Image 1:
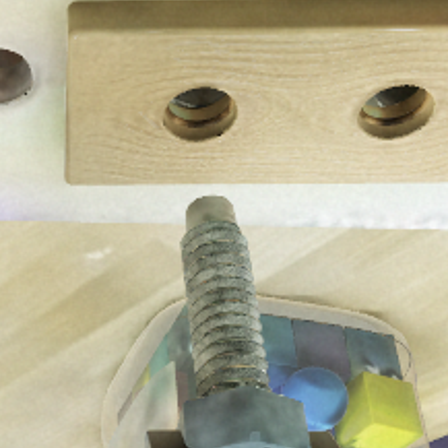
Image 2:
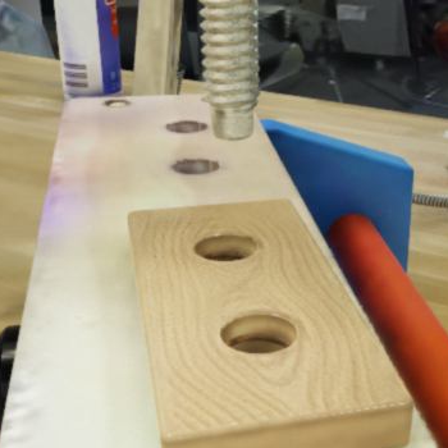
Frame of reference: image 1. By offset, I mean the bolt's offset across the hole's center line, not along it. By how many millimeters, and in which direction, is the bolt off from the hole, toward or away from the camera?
2.3 mm toward the camera
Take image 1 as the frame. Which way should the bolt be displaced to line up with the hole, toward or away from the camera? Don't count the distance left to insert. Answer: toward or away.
away
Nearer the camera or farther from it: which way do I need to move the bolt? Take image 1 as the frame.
Farther from it.
